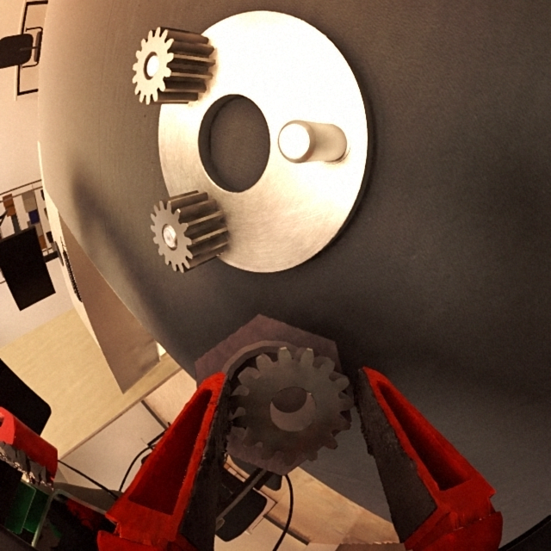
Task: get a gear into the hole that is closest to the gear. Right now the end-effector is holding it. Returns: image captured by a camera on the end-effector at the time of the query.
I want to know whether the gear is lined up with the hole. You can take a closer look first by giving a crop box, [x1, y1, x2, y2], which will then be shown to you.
[140, 300, 380, 540]
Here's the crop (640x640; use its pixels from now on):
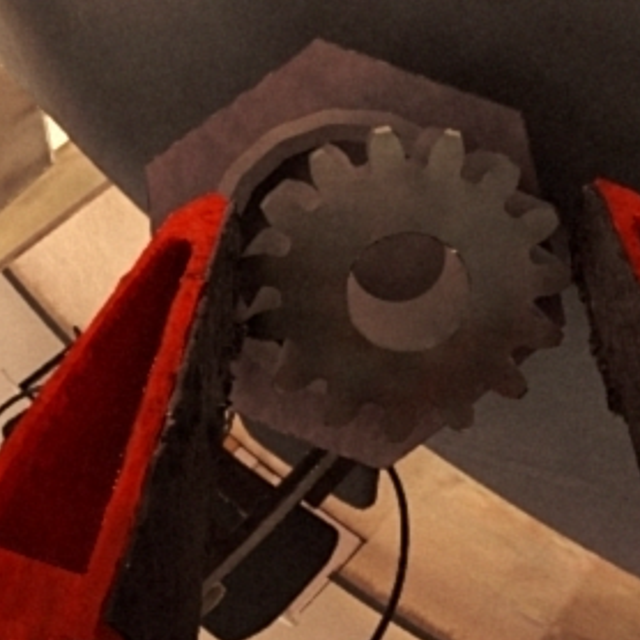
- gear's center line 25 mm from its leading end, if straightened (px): [404, 249]
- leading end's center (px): [397, 256]
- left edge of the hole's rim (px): [215, 247]
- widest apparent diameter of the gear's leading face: 268 px
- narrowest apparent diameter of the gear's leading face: 254 px
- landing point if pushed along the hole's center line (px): [396, 257]

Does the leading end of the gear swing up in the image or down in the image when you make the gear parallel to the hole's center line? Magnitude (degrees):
down, 13°

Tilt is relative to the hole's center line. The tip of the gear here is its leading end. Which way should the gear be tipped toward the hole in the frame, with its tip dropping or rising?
dropping
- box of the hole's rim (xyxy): [217, 123, 483, 380]
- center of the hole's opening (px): [349, 251]
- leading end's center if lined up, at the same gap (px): [348, 250]

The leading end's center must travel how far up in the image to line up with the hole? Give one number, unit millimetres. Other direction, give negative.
+1

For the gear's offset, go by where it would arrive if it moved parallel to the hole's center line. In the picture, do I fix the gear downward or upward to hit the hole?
Fix it upward in the picture.

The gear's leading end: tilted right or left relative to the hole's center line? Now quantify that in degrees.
left, 1°

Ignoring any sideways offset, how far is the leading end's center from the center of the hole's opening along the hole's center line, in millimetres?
Can't tell exactly when looking along the axis: roughly 1 to 14 mm. A side view would help.
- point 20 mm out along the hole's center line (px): [345, 245]
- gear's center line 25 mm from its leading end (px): [408, 292]
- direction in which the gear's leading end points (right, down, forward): [-0.01, 0.25, 0.97]
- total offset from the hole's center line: 8 mm
